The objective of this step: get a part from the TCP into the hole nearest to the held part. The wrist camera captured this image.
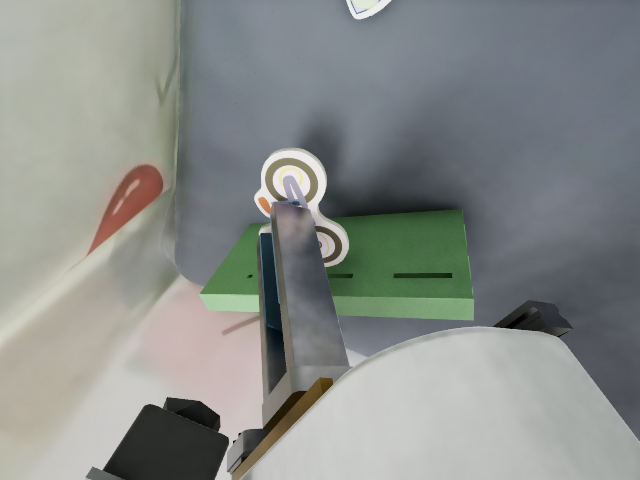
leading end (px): (327, 265)
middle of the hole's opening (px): (327, 275)
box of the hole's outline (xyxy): [303, 273, 353, 278]
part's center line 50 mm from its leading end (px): (301, 188)
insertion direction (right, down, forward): [0.24, 0.80, 0.56]
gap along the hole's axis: 0.010 m
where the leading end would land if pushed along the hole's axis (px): (331, 278)
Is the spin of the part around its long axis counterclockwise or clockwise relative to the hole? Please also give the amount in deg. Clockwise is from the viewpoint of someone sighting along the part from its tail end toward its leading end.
counterclockwise, 5.8 degrees
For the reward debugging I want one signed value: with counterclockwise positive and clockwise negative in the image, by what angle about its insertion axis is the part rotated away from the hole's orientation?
5.8°
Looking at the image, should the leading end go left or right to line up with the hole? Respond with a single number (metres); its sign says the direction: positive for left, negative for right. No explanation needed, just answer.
0.002
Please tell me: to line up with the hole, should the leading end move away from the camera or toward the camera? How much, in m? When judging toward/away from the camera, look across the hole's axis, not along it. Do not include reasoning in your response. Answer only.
away, 0.003 m
